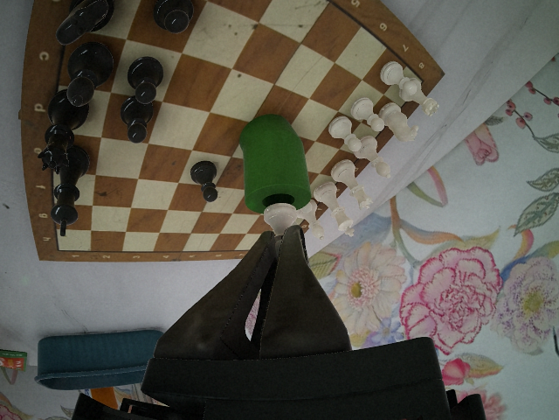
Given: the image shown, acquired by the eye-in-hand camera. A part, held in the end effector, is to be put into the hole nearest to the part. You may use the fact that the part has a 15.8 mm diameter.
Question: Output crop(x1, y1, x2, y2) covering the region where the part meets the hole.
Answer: crop(230, 160, 330, 260)
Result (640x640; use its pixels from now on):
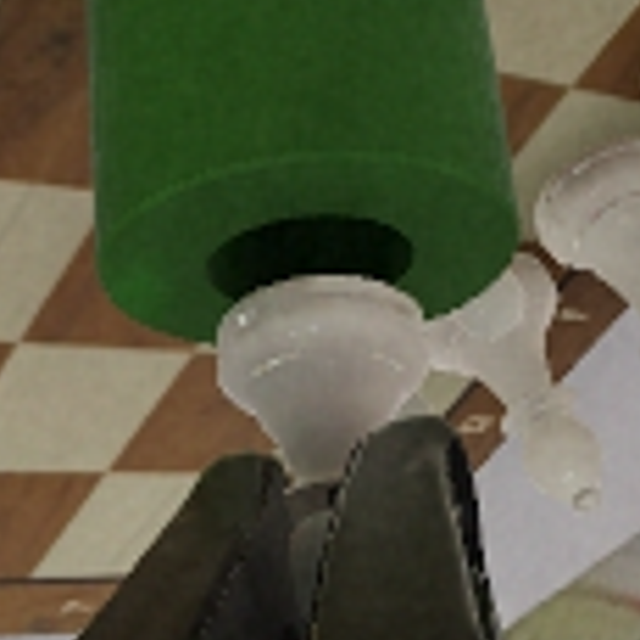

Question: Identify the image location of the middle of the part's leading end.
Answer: [320, 327]

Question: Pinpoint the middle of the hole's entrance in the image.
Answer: [310, 264]

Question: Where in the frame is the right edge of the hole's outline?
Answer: [414, 254]

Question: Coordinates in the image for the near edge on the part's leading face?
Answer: [315, 272]

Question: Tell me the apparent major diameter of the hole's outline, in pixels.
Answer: 209

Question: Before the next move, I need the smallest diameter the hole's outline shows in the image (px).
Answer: 92

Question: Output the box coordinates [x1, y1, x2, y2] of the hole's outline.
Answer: [205, 215, 413, 308]

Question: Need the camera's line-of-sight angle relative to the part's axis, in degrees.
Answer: 60

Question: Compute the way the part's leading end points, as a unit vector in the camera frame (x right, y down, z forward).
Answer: [-0.07, -0.86, 0.50]

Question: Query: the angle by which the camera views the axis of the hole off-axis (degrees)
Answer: 64

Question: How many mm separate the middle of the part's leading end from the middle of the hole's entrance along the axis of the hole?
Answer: 7.3 mm

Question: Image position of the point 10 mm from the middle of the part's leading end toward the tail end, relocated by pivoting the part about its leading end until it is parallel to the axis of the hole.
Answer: [333, 452]

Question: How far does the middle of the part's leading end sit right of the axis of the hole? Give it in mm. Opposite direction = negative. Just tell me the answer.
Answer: +0.3

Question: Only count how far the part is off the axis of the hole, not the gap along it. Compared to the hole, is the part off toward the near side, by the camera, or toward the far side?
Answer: Toward the near side, 4.2 mm.

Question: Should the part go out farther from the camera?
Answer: Yes
